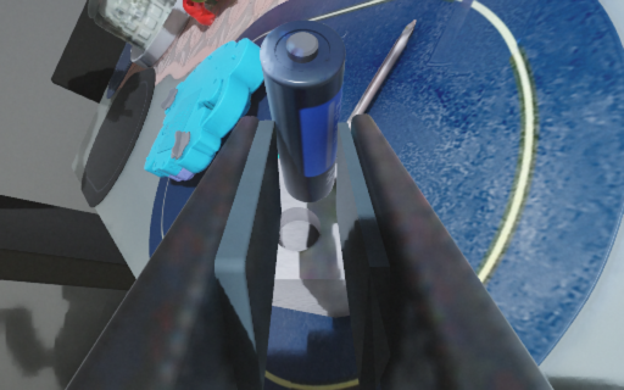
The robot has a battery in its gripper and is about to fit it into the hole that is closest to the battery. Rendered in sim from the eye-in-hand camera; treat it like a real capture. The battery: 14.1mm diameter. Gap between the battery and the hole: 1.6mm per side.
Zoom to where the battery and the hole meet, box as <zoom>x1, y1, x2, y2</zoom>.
<zoom>180, 0, 460, 280</zoom>
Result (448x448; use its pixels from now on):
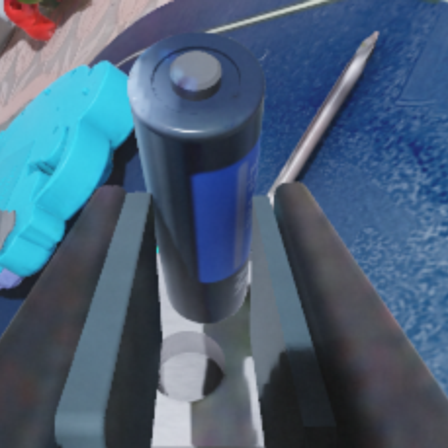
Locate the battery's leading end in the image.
[206, 288]
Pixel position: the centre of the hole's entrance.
[186, 365]
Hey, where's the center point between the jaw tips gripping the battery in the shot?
[203, 268]
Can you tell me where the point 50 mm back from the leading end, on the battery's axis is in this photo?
[195, 70]
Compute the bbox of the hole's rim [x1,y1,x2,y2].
[148, 331, 225, 401]
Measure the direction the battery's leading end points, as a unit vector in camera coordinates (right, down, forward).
[0.02, 0.40, 0.92]
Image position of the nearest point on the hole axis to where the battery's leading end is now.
[175, 289]
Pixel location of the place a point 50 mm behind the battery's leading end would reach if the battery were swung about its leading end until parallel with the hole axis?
[191, 37]
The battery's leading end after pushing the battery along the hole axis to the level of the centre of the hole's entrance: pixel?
[211, 364]
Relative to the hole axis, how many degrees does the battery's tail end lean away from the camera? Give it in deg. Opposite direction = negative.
-5
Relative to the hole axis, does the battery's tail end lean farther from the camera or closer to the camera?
closer
